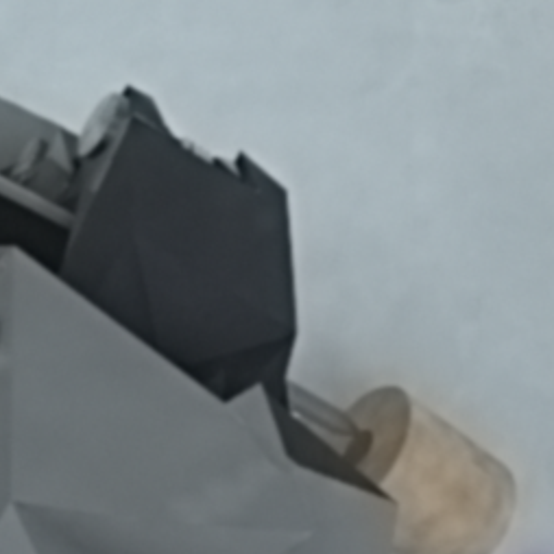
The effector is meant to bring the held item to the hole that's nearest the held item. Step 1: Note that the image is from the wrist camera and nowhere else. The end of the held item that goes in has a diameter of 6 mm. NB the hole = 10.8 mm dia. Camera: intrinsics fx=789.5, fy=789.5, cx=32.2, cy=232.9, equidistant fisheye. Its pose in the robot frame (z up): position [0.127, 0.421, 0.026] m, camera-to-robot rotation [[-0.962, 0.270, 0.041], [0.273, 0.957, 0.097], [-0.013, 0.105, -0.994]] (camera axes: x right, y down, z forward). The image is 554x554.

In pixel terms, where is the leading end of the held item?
[358, 434]

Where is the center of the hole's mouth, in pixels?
[357, 448]

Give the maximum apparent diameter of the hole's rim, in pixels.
44 px

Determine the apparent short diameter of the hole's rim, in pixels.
22 px

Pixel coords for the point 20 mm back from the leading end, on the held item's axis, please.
[298, 399]

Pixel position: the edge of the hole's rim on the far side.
[348, 442]

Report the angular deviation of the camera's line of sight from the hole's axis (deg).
59 degrees

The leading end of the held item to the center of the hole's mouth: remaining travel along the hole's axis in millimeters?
3 mm

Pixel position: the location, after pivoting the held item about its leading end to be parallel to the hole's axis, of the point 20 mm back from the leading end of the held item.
[297, 393]

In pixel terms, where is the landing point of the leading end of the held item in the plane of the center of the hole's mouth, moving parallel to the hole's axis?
[367, 440]

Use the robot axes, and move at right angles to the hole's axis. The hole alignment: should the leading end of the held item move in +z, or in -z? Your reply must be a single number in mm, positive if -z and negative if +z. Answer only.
2

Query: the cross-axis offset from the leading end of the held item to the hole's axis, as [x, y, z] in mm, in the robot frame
[2.4, 2.0, -1.6]

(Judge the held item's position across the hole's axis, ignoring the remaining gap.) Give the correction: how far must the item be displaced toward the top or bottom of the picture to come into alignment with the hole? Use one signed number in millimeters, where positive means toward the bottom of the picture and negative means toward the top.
+3 mm

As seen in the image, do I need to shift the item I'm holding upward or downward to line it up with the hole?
downward

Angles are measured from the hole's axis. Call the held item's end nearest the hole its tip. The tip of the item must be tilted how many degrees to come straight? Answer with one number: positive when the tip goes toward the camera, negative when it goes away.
+7°

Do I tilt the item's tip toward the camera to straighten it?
Yes.

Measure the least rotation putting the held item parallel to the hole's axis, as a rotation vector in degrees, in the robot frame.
[5, 4, -3]

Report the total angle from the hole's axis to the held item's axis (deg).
7 degrees
